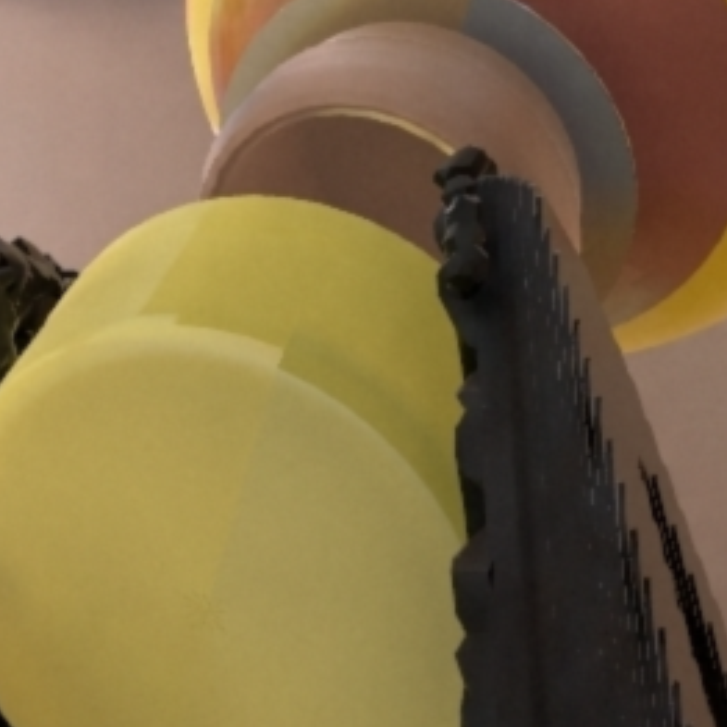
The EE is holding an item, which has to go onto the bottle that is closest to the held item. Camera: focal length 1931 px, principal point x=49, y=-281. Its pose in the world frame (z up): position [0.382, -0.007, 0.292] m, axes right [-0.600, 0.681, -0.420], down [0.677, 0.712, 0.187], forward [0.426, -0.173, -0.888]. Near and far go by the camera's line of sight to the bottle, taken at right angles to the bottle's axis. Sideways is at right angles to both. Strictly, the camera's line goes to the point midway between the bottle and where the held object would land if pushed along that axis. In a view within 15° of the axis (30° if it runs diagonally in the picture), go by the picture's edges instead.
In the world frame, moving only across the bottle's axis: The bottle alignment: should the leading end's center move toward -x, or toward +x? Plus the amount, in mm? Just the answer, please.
+x, 3.0 mm

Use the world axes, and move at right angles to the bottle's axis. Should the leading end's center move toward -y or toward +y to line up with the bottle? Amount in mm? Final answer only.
-y, 1.3 mm

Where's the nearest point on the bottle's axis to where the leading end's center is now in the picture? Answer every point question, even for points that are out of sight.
x=239, y=454

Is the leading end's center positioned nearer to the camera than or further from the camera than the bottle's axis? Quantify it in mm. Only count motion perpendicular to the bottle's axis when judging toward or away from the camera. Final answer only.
Nearer, 2.5 mm

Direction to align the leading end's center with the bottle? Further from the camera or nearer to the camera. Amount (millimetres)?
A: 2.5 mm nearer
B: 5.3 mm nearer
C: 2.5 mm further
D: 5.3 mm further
C

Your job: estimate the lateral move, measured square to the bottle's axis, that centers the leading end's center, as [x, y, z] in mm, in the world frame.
[3.0, -1.3, 0.0]

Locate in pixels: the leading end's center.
x=288, y=445

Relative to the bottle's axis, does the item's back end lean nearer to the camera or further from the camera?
Nearer

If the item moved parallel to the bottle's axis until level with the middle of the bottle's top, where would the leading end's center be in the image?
x=402, y=253

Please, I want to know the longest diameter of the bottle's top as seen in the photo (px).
367 px

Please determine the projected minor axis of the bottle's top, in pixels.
303 px

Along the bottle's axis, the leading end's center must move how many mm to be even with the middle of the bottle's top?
25.7 mm

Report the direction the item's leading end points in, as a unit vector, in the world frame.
[0.08, -0.02, -1.00]

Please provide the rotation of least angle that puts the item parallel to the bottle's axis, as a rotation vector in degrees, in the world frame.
[1, 5, 0]

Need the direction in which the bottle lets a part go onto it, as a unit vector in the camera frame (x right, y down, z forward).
[0.42, -0.19, 0.89]

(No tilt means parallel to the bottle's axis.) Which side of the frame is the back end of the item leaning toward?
Right

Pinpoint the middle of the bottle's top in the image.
x=361, y=263

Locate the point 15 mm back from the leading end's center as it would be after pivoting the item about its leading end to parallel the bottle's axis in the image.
x=197, y=598
